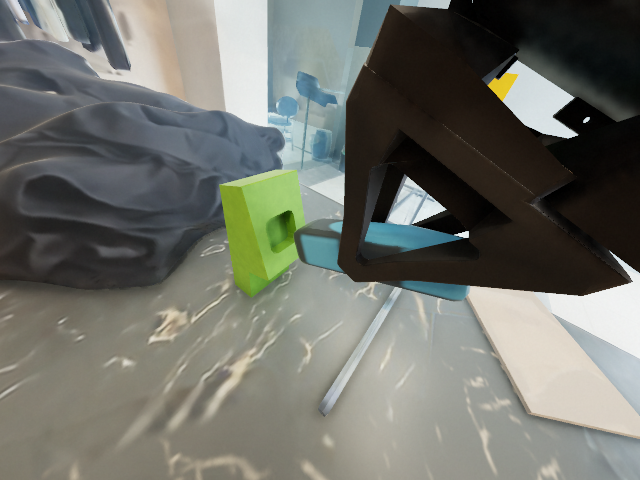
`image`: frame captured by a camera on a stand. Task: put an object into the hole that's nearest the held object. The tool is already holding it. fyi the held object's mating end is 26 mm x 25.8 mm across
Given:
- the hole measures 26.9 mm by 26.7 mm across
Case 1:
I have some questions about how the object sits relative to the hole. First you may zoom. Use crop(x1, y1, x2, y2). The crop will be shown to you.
crop(230, 130, 440, 340)
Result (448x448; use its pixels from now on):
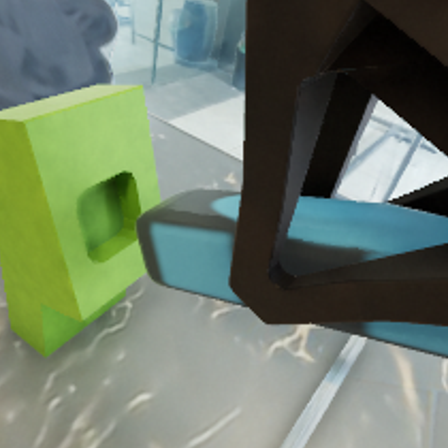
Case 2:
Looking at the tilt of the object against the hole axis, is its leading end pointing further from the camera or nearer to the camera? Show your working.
If it were straight, the object would be seen about 52° from end-on
It's seen about 48° from end-on
Its back end leans 52 - 48 = 4° nearer to the camera, so its leading end points further from the camera
So: Further
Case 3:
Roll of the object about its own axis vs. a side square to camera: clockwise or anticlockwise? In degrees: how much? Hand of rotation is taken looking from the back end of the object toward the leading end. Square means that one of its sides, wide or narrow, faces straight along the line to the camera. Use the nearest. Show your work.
Across its leading end, its midline runs from x=154, y=203 to x=168, y=263
Square to the camera, that would run from x=167, y=201 to x=156, y=267
So it's rolled about 32° anticlockwise
So: 32° anticlockwise
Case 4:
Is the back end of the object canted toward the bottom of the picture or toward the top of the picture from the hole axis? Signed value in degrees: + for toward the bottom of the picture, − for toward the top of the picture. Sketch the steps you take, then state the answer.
Leading end at x=161, y=234
50 mm back along its center line: x=309, y=258
If it were straight, that would be at x=310, y=272
The difference has a component of 13.3 px toward the top of the picture
At about 3.94 px/mm, that's 13.3 / 3.94 = 3.4 mm
Its back end leans asin(3.4 / 50) = 4° that way, so its leading end points toward the bottom of the picture
So: -4
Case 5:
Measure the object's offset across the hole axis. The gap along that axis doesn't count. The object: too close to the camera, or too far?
Too far
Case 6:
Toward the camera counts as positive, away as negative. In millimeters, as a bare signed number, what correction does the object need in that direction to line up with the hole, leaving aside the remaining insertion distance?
5.1
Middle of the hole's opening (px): x=112, y=217
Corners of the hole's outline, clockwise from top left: x=72, y=195, x=133, y=166, x=145, y=234, x=91, y=270
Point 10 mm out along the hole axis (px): x=134, y=222
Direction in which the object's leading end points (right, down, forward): [-0.78, -0.12, 0.61]
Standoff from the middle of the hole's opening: 17.7 mm
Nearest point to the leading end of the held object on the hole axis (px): x=152, y=227
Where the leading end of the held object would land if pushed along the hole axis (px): x=122, y=224
